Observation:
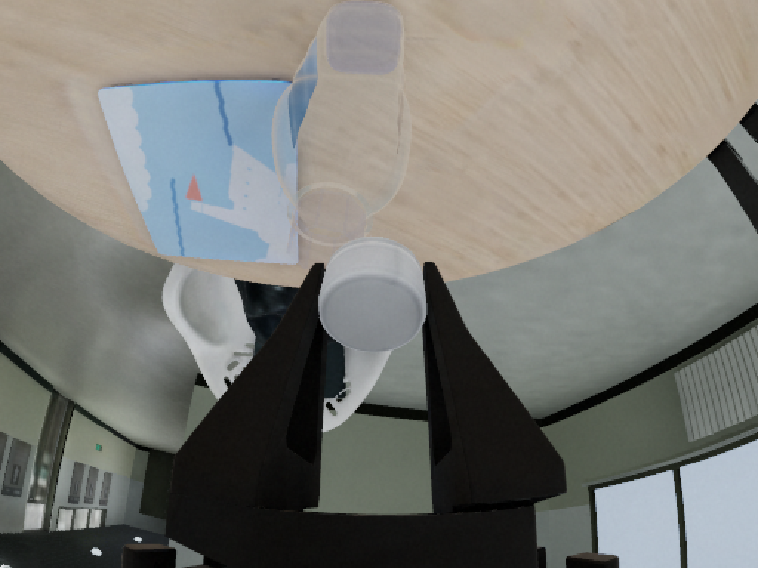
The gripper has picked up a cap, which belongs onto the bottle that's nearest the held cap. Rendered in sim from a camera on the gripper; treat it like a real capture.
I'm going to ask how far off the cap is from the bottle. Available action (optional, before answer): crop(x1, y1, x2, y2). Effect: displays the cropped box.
crop(210, 150, 470, 410)
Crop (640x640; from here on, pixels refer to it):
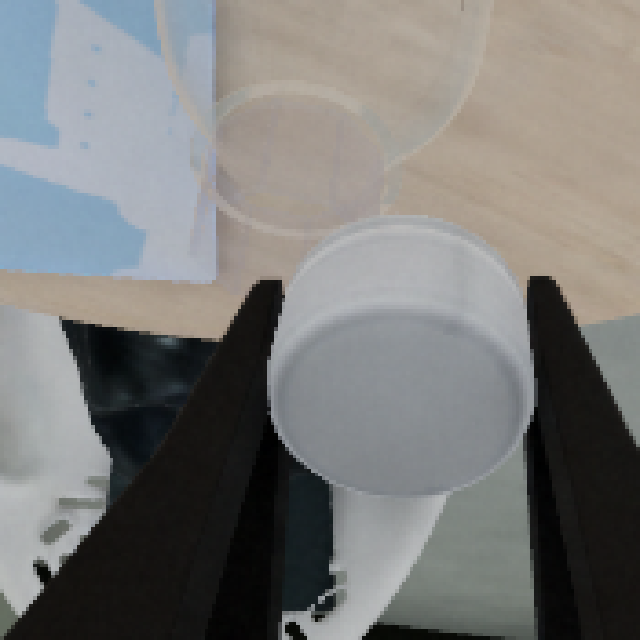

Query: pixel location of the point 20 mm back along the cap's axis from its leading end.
(399, 404)

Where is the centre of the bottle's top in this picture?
(280, 250)

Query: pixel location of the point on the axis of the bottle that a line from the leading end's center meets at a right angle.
(274, 292)

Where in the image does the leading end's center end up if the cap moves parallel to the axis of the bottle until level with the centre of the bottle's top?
(407, 267)

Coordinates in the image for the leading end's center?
(405, 308)

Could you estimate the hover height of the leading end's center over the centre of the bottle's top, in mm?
7.2 mm

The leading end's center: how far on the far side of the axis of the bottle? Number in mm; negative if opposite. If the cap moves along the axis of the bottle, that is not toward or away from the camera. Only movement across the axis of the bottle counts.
+0.9

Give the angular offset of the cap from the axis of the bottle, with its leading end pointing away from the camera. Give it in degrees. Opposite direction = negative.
+20

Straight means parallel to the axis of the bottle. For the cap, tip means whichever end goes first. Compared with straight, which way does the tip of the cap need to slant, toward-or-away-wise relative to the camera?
Toward the camera

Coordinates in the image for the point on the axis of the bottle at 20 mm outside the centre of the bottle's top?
(262, 372)

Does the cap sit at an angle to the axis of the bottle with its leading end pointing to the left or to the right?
Right

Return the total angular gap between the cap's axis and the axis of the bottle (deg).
20°
